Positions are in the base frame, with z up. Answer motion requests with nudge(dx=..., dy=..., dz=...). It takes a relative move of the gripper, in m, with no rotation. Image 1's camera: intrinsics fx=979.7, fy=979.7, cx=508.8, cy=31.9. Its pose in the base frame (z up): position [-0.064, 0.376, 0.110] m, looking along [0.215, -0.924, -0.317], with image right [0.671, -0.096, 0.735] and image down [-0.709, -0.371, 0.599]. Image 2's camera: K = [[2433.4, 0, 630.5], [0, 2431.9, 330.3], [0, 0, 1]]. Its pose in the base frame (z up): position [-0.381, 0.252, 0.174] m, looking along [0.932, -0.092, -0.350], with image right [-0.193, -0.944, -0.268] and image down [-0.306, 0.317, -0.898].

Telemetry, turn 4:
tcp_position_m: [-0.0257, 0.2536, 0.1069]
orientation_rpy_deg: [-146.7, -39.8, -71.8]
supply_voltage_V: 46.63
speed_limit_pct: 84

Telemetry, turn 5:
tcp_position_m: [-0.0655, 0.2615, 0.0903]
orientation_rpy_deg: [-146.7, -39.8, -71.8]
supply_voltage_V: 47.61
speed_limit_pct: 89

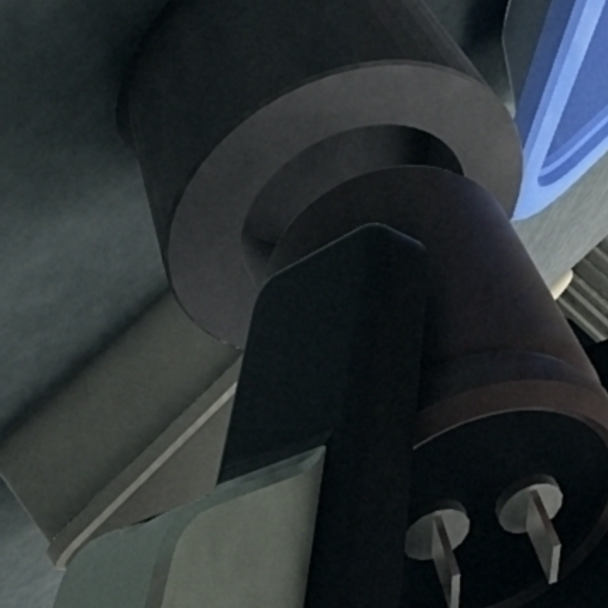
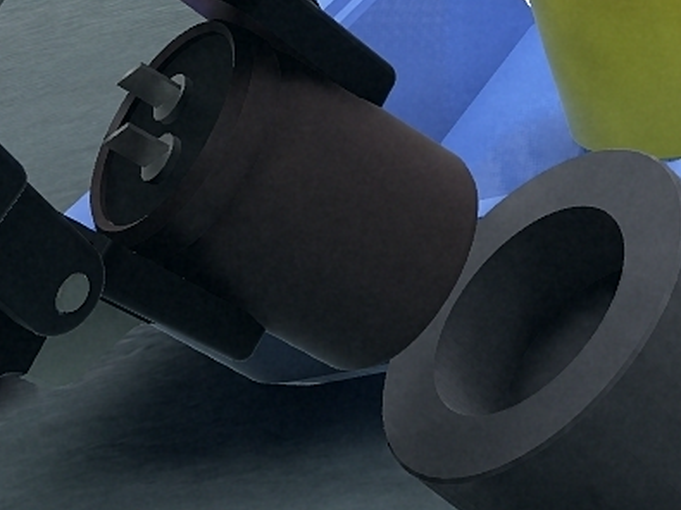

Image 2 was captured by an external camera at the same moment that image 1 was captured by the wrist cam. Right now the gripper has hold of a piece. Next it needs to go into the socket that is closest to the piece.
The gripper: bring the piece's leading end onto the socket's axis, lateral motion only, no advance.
nudge(dx=-0.0028, dy=-0.0062, dz=0.0027)
